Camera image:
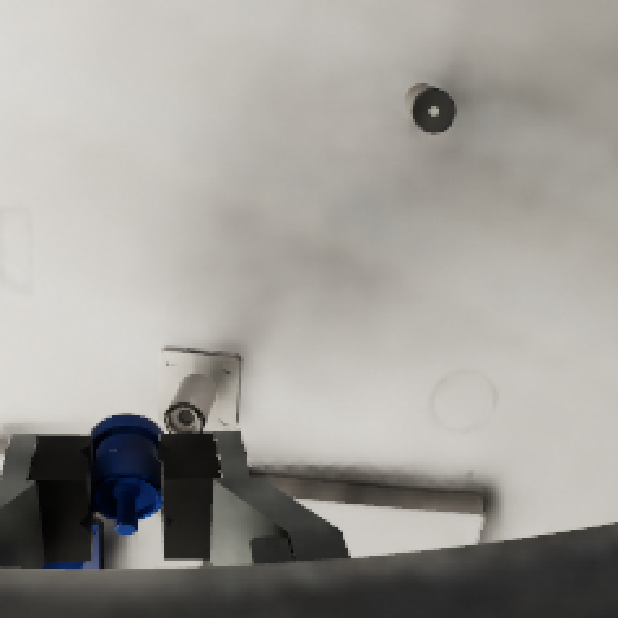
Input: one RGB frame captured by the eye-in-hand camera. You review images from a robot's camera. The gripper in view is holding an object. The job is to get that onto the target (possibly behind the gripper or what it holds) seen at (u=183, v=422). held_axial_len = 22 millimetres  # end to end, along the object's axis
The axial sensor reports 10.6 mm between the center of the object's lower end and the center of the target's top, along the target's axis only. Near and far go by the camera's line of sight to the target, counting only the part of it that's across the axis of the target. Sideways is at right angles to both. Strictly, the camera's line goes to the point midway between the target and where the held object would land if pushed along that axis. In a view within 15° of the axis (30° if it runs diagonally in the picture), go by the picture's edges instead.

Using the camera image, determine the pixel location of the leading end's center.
(127, 440)

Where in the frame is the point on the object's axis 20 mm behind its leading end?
(126, 520)

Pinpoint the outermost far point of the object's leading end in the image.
(112, 464)

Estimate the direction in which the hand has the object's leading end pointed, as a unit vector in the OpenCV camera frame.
[0.01, -0.51, 0.86]

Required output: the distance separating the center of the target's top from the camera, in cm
16.0 cm

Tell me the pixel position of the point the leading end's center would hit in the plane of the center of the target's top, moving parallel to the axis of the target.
(141, 415)

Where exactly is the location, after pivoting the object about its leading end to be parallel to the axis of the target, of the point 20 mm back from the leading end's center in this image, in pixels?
(95, 495)

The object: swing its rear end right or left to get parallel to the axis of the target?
Left

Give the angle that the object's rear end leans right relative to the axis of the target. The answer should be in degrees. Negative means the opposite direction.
19

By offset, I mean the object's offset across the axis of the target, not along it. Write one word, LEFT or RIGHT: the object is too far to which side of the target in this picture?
LEFT

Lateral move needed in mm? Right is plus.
8.3 mm

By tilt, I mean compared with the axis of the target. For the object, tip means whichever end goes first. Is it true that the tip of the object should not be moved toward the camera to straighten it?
Yes

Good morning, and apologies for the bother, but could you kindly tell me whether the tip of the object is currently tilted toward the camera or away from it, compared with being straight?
Toward
